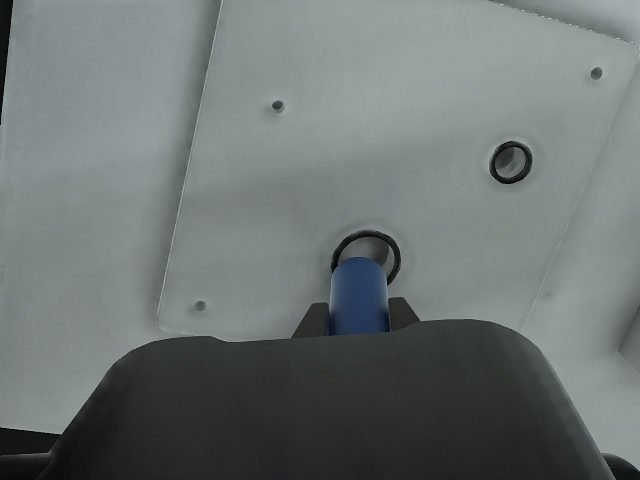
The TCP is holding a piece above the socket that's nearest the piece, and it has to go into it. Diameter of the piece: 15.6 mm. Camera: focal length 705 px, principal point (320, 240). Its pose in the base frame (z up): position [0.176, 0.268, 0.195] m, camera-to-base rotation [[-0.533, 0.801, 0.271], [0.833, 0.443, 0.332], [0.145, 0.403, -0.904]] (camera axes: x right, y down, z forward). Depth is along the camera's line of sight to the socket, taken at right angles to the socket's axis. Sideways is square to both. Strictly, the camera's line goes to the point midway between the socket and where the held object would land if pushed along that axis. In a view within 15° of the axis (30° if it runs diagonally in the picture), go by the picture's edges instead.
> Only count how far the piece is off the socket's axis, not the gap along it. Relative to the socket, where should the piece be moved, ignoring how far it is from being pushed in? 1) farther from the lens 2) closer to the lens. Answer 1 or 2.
2

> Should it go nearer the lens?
Yes

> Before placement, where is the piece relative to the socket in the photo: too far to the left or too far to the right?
It's too far to the left.

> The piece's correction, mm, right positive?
4.1 mm

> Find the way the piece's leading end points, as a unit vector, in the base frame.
[-0.10, 0.16, -0.98]

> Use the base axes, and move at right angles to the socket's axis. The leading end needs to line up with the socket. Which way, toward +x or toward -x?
-x

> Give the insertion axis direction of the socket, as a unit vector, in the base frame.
[0.00, 0.00, -1.00]

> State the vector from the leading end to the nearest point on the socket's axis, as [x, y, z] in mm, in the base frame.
[-3.9, 1.5, 0.0]

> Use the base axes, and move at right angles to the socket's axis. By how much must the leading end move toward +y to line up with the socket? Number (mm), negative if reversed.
1.5
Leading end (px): (358, 280)
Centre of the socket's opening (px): (366, 263)
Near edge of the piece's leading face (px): (348, 257)
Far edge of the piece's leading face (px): (368, 303)
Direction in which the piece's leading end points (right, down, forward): [0.04, -0.41, 0.91]
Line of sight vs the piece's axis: 27°
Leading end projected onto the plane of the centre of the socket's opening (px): (354, 271)
